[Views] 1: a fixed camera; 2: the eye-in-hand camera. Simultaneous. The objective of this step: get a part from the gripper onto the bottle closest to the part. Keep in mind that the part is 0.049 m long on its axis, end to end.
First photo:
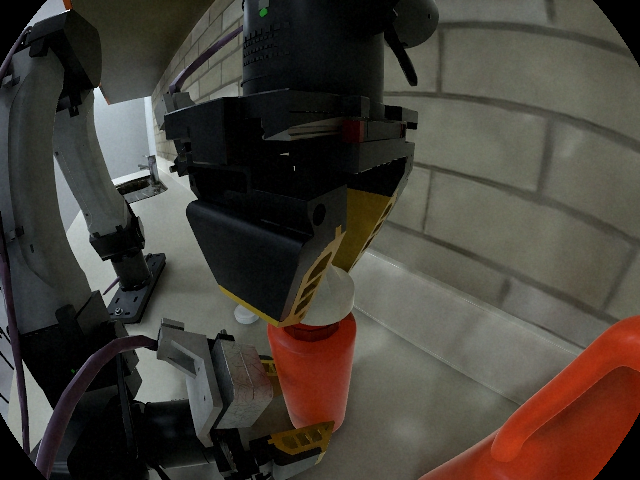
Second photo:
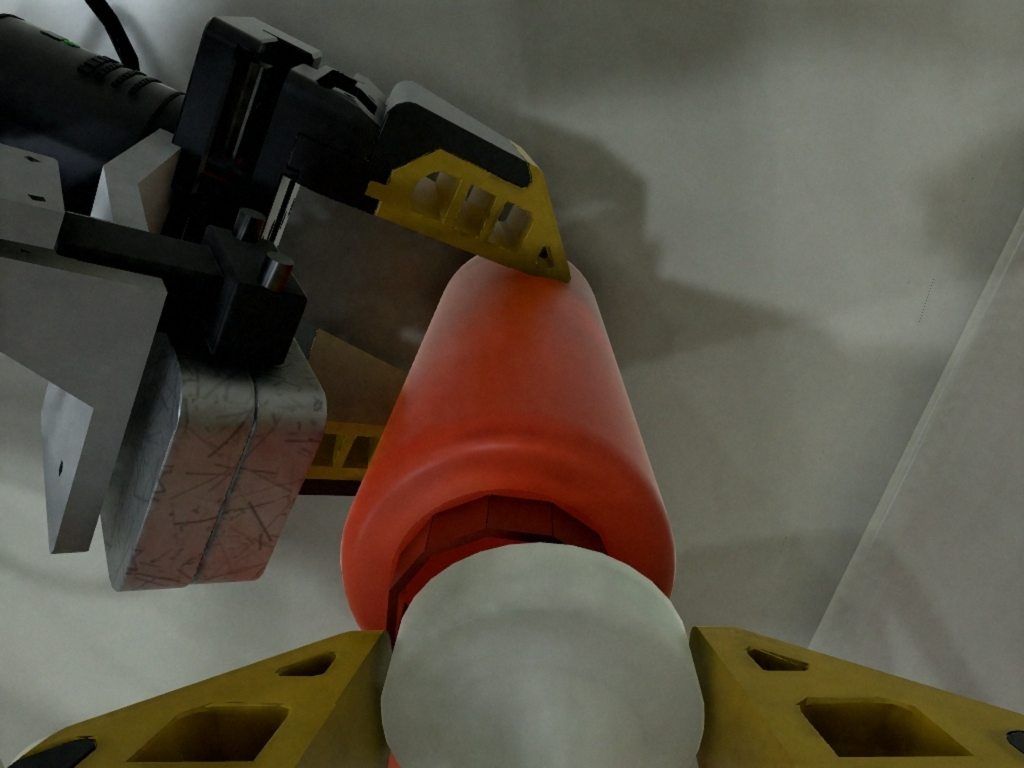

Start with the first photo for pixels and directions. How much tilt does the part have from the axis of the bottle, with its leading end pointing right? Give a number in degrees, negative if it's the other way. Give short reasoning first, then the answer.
Leading end at (318, 300)
10 mm back along its center line: (317, 287)
If it were straight, that would be at (317, 286)
The difference has a component of 0.2 px left
At about 1.84 px/mm, that's 0.2 / 1.84 = 0.1 mm
Its tail end leans asin(0.1 / 10) = 1° that way, so its leading end points right
=> 1

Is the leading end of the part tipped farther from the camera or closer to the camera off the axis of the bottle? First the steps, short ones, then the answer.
If it were straight, the part would be seen about 49° from end-on
It's seen about 47° from end-on
Its tail end leans 49 - 47 = 2° closer to the camera, so its leading end points farther from the camera
=> Farther

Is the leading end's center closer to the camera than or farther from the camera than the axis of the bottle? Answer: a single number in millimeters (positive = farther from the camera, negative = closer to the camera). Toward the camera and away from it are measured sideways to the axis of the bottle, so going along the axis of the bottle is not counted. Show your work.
The first photo: leading end at (318, 300), bottle at (310, 308)
The second photo: leading end at (541, 657), bottle at (504, 631)
Let g be the gap along the axis, d the offset away from the first photo's camera, and s the offset to the right in the first photo
s ≈ 4.4 mm
In the first photo it looks 4.6 mm out along the axis: 0.73 g + 0.68 d - 0.01 s = 4.6
In the second photo it looks 3.2 mm out along the axis: 0.67 g - 0.48 d + 0.57 s = 3.2
Solving: g = 3.3 mm, d = 3.2 mm
=> 3.2
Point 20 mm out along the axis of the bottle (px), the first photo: (309, 280)
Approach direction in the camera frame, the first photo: [0.01, 0.89, 0.46]
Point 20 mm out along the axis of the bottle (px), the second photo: (500, 753)
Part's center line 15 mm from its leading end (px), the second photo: (540, 752)
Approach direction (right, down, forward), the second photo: [0.02, -0.38, 0.92]
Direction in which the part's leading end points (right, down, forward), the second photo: [0.05, -0.39, 0.92]
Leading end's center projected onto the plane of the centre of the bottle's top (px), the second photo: (540, 640)
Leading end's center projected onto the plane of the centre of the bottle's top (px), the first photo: (318, 305)
